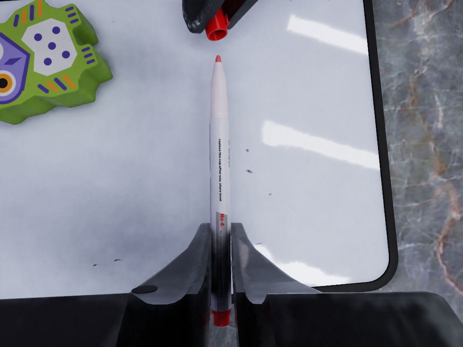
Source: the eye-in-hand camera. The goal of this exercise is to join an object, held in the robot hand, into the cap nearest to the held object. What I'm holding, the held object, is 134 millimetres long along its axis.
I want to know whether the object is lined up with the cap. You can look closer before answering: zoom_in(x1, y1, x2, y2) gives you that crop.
zoom_in(140, 10, 270, 140)
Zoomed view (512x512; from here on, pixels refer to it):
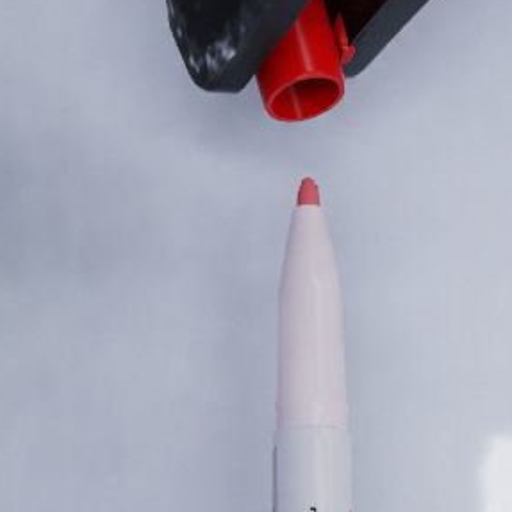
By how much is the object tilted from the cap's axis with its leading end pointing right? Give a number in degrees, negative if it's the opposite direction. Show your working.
Leading end at (308, 178)
30 mm back along its center line: (311, 412)
If it were straight, that would be at (370, 404)
The difference has a component of 58.9 px left
At about 7.89 px/mm, that's 58.9 / 7.89 = 7.5 mm
Its rear end leans asin(7.5 / 30) = 14° that way, so its leading end points right
=> 14
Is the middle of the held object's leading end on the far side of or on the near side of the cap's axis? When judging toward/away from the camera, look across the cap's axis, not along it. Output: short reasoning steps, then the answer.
Leading end at (308, 178), cap at (305, 98)
Gap along the axis ≈ 8.6 mm
Pushed straight in, it lands at (290, 113)
Its miss has a component of 9.7 px to the far side
Scale that way ≈ 4.09 px/mm
Offset = 9.7 / 4.09 = 2.4 mm
=> Far side
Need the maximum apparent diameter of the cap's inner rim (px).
71
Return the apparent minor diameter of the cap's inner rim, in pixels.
36
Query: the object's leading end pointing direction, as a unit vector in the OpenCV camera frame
[-0.01, -1.00, 0.01]
